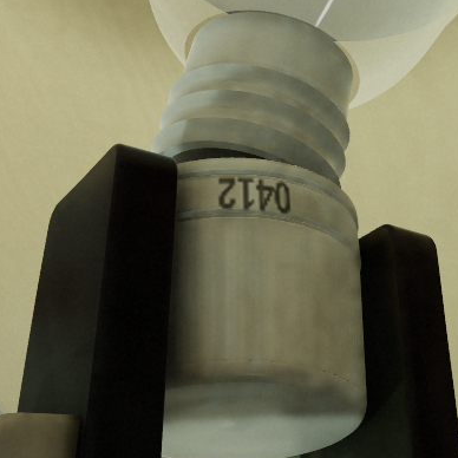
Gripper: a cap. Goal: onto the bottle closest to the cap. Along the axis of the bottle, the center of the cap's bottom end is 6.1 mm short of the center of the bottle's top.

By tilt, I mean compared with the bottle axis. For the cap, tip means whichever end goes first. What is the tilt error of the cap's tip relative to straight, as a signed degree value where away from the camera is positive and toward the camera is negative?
+3°
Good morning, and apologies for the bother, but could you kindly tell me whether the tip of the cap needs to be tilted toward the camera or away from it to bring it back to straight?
Toward
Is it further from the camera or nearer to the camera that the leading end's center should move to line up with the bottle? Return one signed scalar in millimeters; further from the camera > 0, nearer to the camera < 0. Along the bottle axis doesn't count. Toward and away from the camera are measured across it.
3.3
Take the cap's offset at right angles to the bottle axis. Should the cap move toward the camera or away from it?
away
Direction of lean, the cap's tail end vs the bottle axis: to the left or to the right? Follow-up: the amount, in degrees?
right, 14°
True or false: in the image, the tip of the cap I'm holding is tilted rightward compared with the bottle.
False
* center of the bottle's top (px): (239, 193)
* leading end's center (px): (230, 223)
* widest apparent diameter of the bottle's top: 185 px
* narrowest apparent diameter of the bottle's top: 88 px
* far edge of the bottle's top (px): (229, 233)
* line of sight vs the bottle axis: 63°
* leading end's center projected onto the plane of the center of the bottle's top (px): (240, 181)
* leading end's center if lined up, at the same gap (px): (229, 235)
